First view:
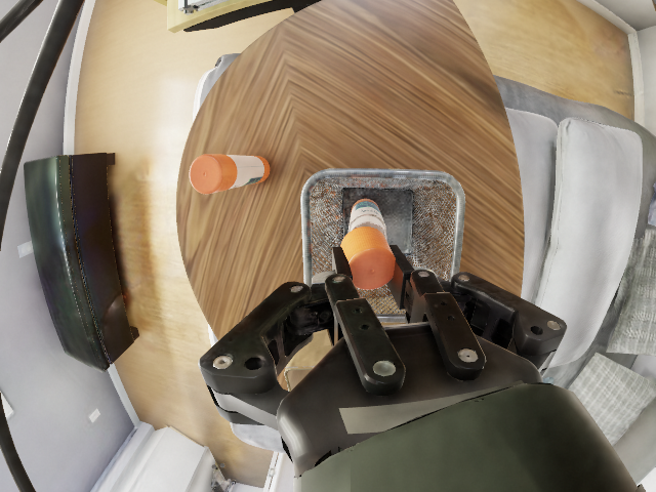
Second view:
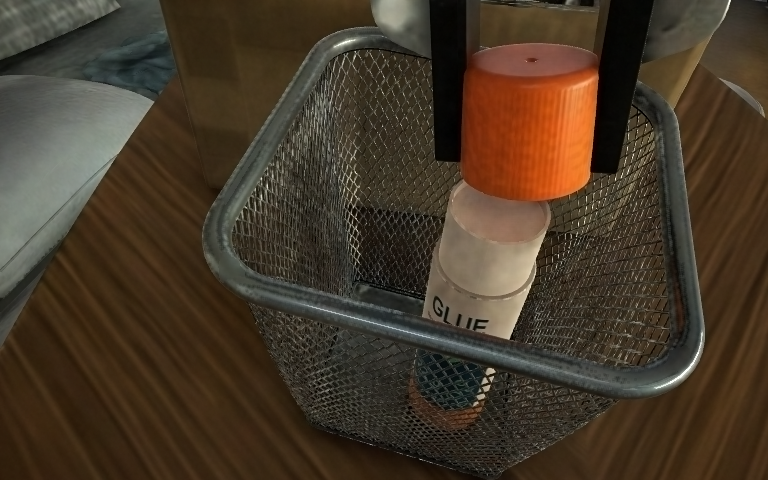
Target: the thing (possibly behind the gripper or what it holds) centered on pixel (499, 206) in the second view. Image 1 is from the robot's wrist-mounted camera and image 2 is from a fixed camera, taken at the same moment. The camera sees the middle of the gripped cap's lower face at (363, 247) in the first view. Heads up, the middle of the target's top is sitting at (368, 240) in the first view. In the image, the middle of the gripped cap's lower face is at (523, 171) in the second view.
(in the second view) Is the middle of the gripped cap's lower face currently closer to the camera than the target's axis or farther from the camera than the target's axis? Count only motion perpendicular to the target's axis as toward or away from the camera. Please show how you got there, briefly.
The second view: leading end at (523, 171), target at (499, 206)
The first view: leading end at (363, 247), target at (368, 240)
Let g be the gap along the axis, d the offset away from the second view's camera, and s the offset to the right in the second view
s ≈ 2.9 mm
In the second view it looks 8.9 mm out along the axis: 0.72 g + 0.69 d - 0.01 s = 8.9
In the first view it looks 3.9 mm out along the axis: 0.26 g + 0.94 d - 0.2 s = 3.9
Solving: g = 10.7 mm, d = 1.8 mm
Answer: farther

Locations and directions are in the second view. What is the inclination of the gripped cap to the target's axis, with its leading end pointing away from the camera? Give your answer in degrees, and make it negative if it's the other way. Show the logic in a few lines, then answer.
If it were straight, the gripped cap would be seen about 50° from end-on
It's seen about 64° from end-on
Its back end leans 64 - 50 = 14° farther from the camera, so its leading end points closer to the camera
Answer: -14

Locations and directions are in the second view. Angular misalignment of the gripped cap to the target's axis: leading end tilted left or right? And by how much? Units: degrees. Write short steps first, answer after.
Leading end at (523, 171)
20 mm back along its center line: (530, 81)
If it were straight, that would be at (547, 94)
The difference has a component of 20.5 px left
At about 5.15 px/mm, that's 20.5 / 5.15 = 4.0 mm
Its back end leans asin(4.0 / 20) = 12° that way, so its leading end points right
Answer: right, 12 deg
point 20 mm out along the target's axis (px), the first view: (369, 249)
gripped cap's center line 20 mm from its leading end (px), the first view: (370, 266)
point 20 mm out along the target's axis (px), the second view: (518, 139)
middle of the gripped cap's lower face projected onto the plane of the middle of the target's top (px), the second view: (513, 204)
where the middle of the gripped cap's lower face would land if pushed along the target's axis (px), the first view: (363, 242)

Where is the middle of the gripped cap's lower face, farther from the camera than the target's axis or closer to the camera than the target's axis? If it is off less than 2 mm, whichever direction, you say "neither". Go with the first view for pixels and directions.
neither
